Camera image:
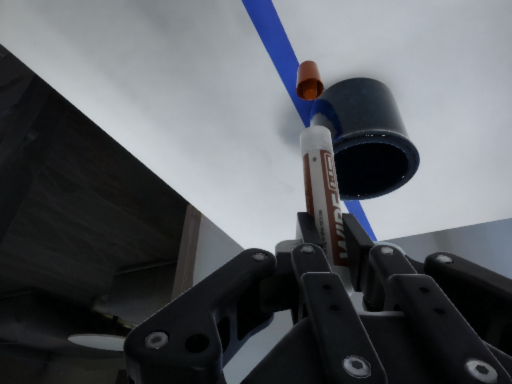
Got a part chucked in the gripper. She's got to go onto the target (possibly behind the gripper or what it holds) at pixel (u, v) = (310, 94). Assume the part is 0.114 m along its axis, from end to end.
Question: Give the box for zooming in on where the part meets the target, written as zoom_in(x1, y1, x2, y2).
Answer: zoom_in(260, 70, 400, 210)
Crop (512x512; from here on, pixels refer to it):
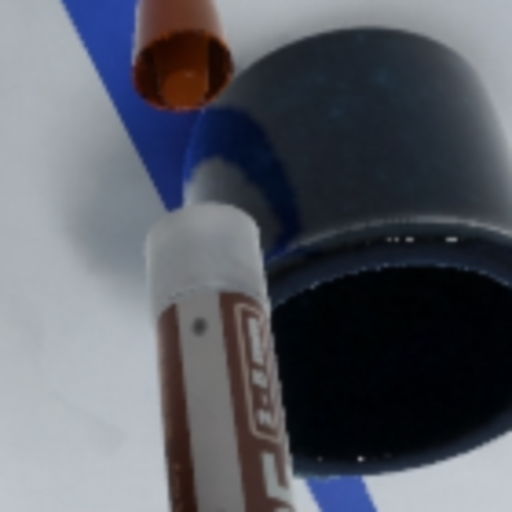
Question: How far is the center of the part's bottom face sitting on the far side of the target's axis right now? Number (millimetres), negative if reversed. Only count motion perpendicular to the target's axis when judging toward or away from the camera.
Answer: -5
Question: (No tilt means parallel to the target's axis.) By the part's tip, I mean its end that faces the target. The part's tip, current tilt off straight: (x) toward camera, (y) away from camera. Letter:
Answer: x
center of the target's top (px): (184, 91)
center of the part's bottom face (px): (201, 239)
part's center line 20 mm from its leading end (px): (212, 341)
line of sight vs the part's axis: 50 degrees
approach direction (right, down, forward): [0.03, -0.82, 0.58]
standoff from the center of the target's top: 43 mm
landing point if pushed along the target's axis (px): (184, 69)
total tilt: 5 degrees
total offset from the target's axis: 5 mm
